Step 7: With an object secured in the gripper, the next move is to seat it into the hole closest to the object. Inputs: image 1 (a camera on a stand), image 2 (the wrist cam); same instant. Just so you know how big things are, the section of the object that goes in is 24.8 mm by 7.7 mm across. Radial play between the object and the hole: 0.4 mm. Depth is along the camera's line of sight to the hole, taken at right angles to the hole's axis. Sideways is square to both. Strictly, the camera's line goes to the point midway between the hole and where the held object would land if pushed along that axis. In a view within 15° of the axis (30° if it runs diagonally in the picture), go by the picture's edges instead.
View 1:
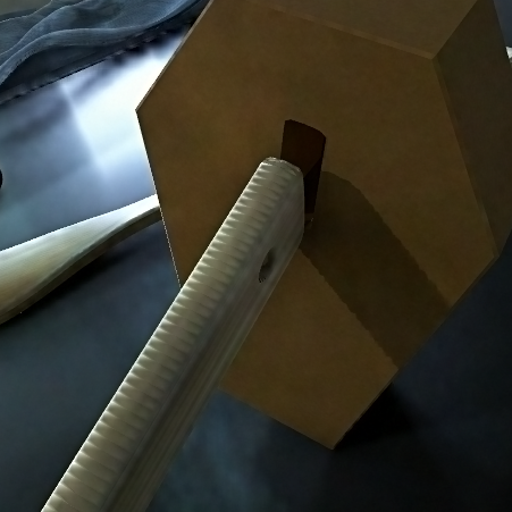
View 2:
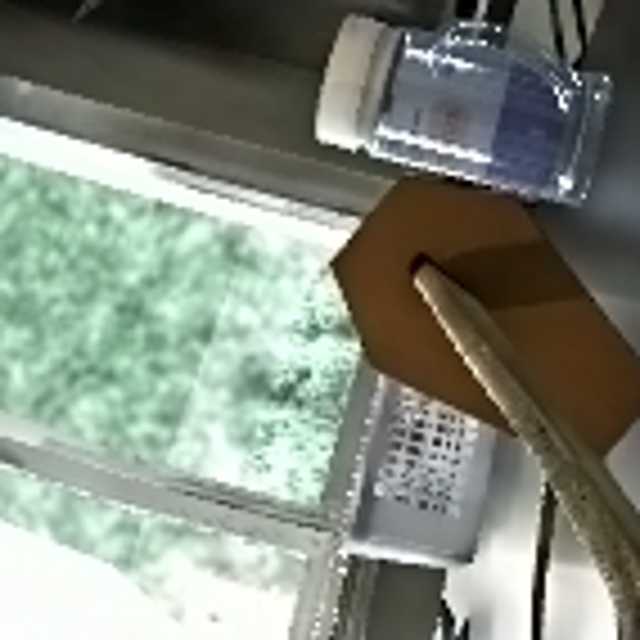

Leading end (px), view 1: (290, 191)
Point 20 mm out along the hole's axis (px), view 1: (247, 239)
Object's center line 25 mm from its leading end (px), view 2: (459, 312)
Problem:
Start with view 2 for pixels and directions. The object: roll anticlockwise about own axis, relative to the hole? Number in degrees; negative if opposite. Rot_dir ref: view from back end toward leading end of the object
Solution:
+0.5
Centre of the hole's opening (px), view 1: (298, 177)
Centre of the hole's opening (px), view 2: (441, 283)
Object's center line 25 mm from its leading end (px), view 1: (224, 294)
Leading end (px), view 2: (445, 288)
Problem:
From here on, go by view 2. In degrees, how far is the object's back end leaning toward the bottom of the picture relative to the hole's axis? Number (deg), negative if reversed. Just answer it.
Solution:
+9.2
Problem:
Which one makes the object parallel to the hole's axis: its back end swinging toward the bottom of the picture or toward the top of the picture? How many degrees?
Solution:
9.2° up
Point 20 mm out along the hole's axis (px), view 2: (440, 292)
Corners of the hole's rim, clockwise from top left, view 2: (420, 249), (479, 297), (463, 316), (404, 268)
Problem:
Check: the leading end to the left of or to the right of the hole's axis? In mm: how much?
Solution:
1.3 mm right
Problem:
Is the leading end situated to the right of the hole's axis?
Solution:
Yes
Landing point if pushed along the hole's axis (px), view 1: (296, 184)
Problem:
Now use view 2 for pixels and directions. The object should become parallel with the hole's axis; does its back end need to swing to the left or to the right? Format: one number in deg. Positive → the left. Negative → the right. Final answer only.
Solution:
+10.9
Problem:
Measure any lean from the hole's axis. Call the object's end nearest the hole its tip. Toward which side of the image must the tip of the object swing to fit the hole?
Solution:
Right
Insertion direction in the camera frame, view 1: [0.51, -0.55, 0.67]
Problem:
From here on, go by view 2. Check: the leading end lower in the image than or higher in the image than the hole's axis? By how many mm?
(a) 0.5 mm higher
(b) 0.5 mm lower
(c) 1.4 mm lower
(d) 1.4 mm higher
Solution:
c
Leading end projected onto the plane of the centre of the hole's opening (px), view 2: (445, 287)
